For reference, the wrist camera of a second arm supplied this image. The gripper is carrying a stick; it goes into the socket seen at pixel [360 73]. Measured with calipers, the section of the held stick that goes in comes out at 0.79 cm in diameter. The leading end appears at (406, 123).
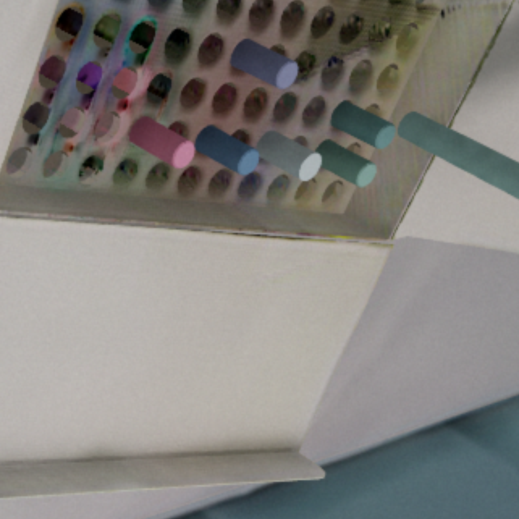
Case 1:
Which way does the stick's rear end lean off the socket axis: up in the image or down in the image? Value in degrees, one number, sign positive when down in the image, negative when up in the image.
1
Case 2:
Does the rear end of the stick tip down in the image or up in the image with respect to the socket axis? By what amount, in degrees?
down, 1°
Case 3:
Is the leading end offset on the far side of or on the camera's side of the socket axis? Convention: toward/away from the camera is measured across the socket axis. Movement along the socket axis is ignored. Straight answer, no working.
camera's side
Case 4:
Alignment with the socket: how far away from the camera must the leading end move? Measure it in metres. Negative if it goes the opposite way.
0.003
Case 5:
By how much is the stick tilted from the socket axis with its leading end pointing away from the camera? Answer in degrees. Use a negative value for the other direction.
0
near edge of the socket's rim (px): (352, 69)
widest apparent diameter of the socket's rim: 32 px
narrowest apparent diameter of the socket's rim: 17 px
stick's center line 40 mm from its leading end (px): (514, 178)
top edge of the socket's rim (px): (368, 59)
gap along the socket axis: 0.026 m
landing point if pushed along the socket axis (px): (343, 93)
